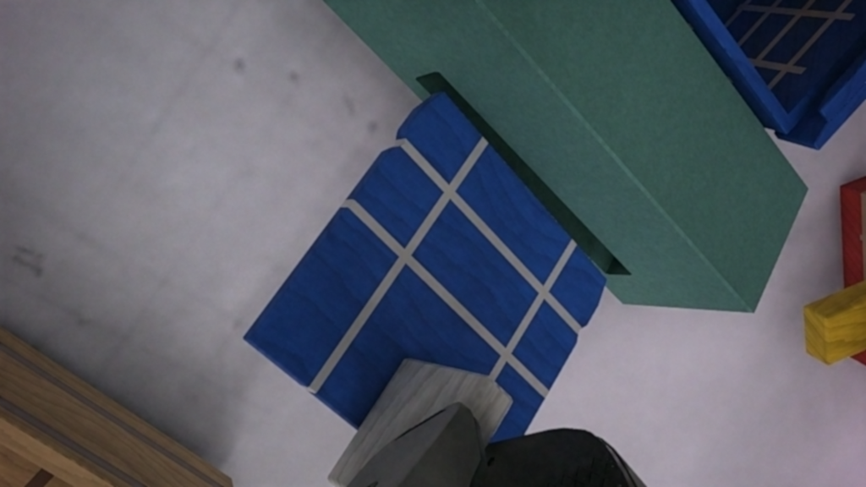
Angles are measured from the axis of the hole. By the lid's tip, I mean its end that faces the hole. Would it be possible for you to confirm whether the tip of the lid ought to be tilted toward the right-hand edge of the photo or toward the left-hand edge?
It ought to be tilted toward the left-hand edge.

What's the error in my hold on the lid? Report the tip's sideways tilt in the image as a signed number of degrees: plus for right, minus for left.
2°

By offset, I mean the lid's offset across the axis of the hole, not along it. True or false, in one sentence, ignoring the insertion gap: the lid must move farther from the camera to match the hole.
True, it must move farther from the camera.

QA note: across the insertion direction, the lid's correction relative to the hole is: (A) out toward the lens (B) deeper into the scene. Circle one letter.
B

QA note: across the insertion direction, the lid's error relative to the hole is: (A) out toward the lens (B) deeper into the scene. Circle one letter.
A
